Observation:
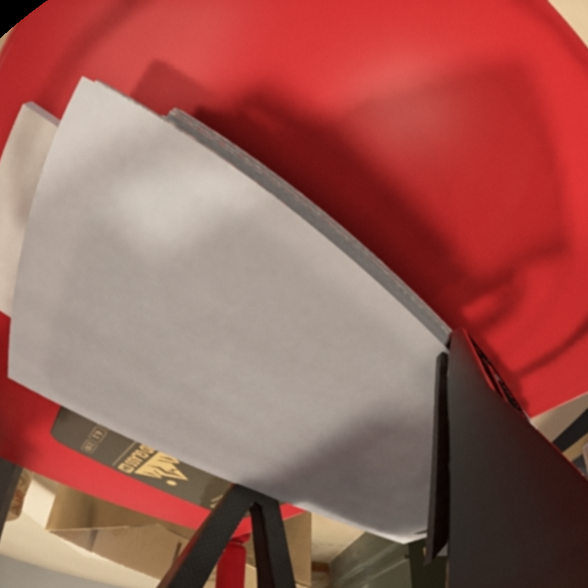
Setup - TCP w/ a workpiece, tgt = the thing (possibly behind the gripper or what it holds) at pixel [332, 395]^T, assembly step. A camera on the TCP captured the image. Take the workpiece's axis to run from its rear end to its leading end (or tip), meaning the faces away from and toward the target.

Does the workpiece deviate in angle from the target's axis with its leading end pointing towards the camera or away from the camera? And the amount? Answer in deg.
0°
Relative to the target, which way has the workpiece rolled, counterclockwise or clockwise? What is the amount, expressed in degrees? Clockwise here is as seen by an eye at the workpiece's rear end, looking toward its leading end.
Clockwise, 1°
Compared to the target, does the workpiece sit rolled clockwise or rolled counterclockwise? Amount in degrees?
Clockwise, 1°
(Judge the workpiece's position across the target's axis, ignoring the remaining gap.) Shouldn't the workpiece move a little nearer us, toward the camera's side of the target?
No
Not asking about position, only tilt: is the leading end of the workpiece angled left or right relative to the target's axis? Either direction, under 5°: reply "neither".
neither
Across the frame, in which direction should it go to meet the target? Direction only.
left
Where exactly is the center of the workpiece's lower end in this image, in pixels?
[333, 442]
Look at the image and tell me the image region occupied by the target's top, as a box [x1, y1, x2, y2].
[63, 123, 522, 497]
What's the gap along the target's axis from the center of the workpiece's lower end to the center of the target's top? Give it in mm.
23.9 mm
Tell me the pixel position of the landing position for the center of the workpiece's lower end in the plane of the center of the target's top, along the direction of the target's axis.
[334, 378]
